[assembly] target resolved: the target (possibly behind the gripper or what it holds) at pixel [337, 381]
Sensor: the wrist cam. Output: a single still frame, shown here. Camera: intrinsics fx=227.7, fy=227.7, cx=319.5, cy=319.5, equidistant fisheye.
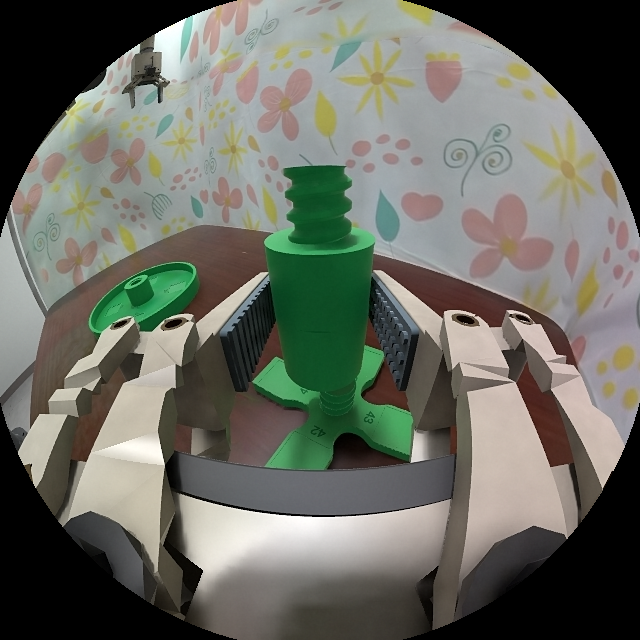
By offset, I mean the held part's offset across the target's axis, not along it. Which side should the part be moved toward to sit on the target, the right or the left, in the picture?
right

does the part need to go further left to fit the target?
no

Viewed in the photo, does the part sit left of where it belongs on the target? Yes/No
Yes

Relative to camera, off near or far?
Near
